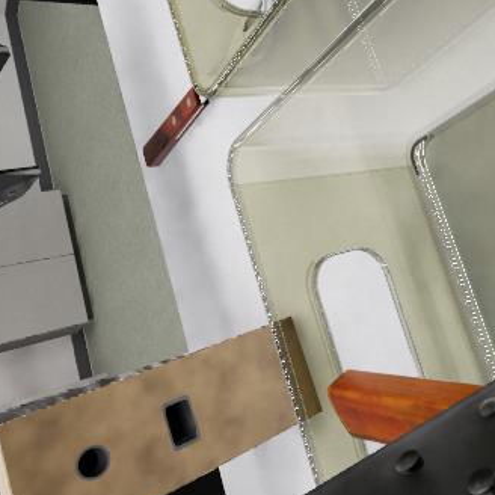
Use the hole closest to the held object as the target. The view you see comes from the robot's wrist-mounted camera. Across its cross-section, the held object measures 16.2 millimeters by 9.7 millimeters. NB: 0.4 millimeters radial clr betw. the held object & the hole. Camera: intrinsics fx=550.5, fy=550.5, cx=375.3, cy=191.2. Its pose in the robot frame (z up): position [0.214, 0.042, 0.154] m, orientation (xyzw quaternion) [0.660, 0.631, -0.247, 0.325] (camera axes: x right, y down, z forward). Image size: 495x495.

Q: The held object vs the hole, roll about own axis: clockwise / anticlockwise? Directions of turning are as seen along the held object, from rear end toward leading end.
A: anticlockwise
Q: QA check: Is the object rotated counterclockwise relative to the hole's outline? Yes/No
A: Yes
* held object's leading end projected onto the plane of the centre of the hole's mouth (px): (186, 422)
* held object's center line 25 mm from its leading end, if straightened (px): (408, 394)
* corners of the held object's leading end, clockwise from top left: (321, 389), (347, 366), (374, 414), (350, 439)
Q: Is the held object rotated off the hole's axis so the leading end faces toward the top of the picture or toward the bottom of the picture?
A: up
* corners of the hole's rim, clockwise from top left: (163, 407), (187, 397), (198, 436), (175, 447)
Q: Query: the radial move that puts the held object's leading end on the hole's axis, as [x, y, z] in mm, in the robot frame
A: [-0.7, -0.2, 2.0]
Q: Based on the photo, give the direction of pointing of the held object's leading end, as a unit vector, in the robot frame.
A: [0.22, -0.97, -0.07]
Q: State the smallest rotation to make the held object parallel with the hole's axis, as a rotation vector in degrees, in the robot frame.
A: [-4, -1, 8]
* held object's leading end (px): (348, 402)
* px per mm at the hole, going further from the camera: 2.3
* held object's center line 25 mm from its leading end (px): (407, 412)
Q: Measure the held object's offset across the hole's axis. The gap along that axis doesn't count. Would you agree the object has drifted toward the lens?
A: No
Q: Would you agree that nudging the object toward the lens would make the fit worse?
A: No
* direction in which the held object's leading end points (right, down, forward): [-0.59, 0.21, 0.78]
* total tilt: 8.8 deg
